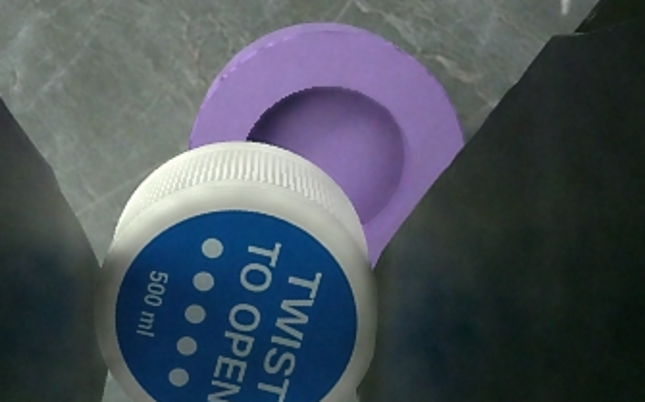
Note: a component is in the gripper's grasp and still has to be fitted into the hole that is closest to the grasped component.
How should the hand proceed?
Shift the component 15 mm right and 4 mm down in the image. Then push it straight in.
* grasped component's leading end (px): x=239, y=263
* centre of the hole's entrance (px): x=325, y=171
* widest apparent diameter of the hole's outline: 173 px
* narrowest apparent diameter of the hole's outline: 164 px
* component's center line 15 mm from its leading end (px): x=235, y=321
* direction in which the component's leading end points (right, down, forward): [0.05, -0.25, 0.97]
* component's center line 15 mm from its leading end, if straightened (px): x=234, y=317
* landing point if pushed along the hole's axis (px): x=248, y=150
